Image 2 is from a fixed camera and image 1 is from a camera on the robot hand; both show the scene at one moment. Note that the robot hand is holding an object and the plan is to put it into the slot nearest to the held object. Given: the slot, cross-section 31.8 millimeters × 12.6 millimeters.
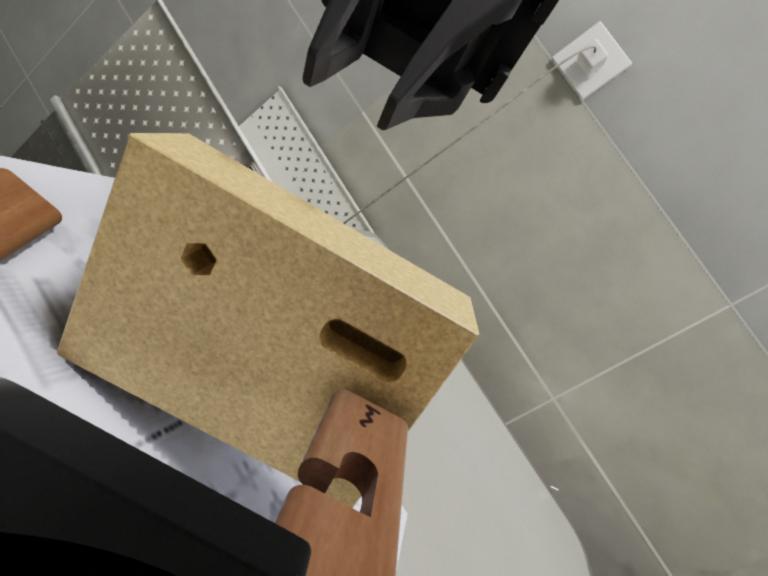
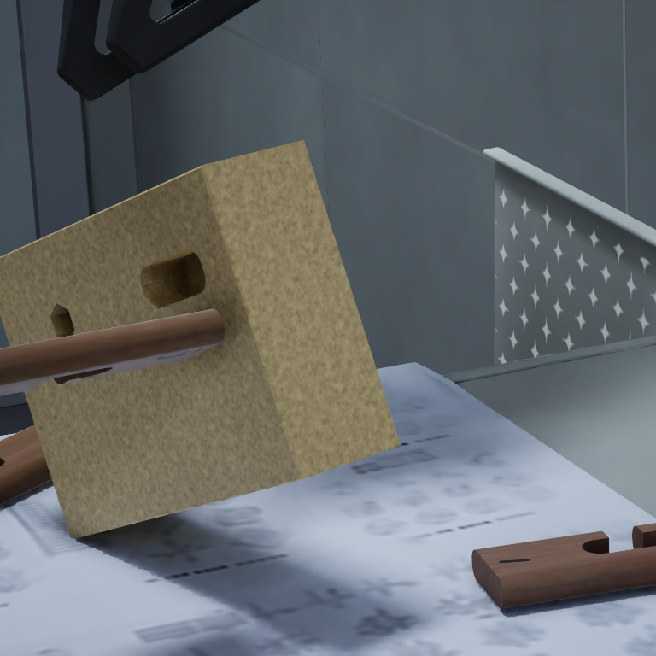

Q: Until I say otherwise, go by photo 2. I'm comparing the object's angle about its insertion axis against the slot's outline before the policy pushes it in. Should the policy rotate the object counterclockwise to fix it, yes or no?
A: No.

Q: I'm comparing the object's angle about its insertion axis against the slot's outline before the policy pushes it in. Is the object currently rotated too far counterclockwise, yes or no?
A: Yes.

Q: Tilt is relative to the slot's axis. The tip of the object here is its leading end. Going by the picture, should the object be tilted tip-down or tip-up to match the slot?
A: tip-up

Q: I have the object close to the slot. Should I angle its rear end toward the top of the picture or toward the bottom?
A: Bottom

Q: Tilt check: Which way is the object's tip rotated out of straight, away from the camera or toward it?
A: The tip is rotated 3° toward the camera.

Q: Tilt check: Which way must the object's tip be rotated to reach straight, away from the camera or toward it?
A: The tip must be rotated 3° away from the camera.

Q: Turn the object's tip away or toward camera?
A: away

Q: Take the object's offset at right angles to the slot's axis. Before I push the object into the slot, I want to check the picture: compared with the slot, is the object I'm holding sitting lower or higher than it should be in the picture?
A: lower

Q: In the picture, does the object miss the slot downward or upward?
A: It misses downward in the picture.

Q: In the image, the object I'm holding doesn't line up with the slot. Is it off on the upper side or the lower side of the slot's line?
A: lower

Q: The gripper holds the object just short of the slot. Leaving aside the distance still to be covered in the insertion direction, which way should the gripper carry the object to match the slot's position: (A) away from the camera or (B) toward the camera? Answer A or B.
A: A
